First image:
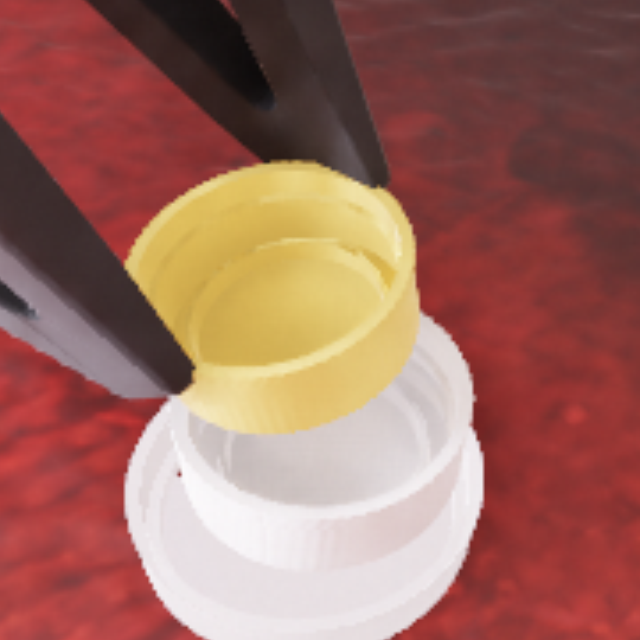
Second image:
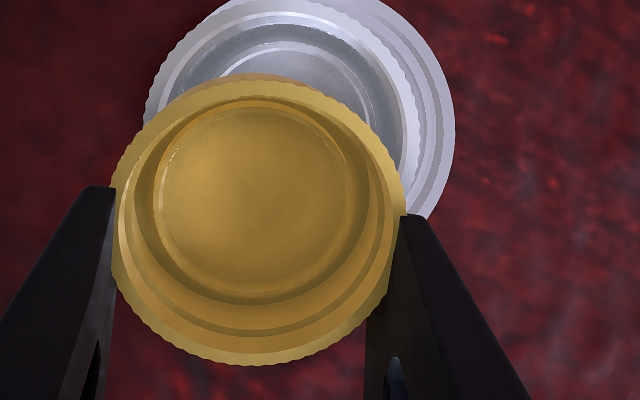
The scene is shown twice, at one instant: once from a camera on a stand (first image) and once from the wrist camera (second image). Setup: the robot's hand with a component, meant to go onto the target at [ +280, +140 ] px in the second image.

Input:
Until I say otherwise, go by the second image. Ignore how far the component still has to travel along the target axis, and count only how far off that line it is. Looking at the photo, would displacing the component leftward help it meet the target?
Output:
No

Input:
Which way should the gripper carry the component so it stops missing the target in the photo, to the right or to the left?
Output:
It should carry it to the right.

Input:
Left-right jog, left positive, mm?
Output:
-3.1 mm

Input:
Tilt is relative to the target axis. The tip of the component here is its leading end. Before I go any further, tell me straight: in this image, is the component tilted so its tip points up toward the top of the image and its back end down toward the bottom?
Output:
Yes

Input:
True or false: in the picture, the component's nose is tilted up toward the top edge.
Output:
True

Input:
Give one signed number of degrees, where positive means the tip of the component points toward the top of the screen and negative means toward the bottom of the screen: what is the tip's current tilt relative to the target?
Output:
8

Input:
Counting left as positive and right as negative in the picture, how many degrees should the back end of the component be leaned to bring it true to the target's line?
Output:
7°

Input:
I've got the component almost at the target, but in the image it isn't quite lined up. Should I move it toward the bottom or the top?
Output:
top

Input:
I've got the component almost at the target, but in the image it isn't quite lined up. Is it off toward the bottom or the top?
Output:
bottom

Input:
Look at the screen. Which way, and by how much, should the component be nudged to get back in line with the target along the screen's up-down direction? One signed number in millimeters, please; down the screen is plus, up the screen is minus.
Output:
-6.2 mm
